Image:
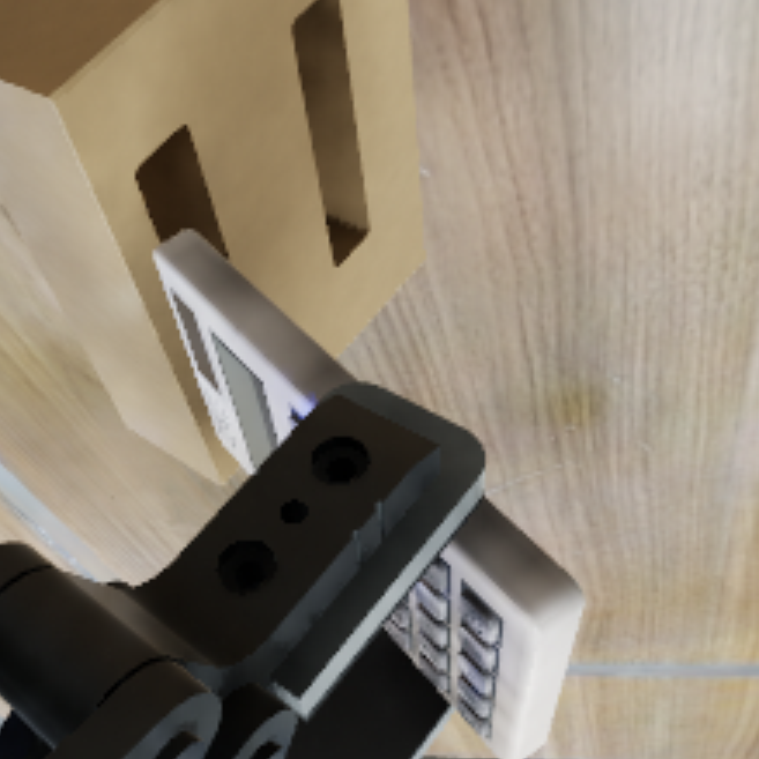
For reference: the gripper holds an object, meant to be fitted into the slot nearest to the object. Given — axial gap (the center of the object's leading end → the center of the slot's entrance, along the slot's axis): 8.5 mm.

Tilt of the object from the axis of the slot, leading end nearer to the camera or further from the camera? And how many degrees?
8° further

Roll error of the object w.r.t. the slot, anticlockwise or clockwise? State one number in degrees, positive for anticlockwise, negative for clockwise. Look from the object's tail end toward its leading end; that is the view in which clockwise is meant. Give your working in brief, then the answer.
Across its leading end, its midline runs from (186, 354) to (221, 332)
Matched to the slot, that would run from (187, 355) to (221, 332)
So it's rolled about 2° clockwise
Answer: -2

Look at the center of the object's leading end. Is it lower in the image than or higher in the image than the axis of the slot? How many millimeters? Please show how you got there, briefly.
Leading end at (204, 343), slot at (205, 276)
Gap along the axis ≈ 8.5 mm
Pushed straight in, it lands at (172, 326)
Its miss has a component of 60.1 px toward the bottom of the picture
Scale that way ≈ 5.27 px/mm
Offset = 60.1 / 5.27 = 11.4 mm
Answer: 11.4 mm lower

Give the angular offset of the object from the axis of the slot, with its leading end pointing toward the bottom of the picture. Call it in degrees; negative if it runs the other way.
-14

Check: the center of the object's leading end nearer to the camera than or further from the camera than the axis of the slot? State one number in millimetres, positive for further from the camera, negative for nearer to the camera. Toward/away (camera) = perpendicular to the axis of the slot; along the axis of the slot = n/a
-2.3

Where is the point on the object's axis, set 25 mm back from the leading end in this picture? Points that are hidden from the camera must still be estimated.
(279, 424)

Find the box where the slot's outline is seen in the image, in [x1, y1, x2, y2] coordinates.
[131, 120, 258, 395]

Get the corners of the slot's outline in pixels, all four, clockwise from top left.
(131, 171), (186, 120), (258, 352), (219, 395)

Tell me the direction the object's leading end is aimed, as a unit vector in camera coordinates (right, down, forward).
[-0.51, -0.64, 0.58]
